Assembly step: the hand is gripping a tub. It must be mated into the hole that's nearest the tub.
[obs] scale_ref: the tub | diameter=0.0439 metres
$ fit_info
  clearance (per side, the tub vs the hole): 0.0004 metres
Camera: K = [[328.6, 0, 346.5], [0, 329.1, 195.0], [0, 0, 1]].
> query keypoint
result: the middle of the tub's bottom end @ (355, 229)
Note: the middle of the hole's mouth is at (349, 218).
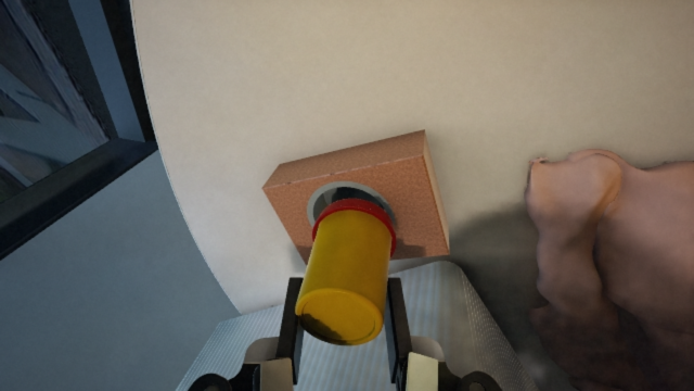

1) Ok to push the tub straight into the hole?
Not yet. Tilt the tub's back end 3° left and 3° away from the camera, pivoting on its leading end. Shift the tub 4.9 mm left and 5.4 mm away from the camera. Then guide it straight in.
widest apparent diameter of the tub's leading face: 78 px
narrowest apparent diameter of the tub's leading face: 59 px
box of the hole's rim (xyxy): [313, 186, 388, 246]
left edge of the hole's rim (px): (313, 207)
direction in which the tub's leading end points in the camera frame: [0.15, -0.55, 0.82]
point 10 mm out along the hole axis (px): (346, 230)
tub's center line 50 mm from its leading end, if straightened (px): (333, 307)
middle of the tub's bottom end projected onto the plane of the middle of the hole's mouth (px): (360, 214)
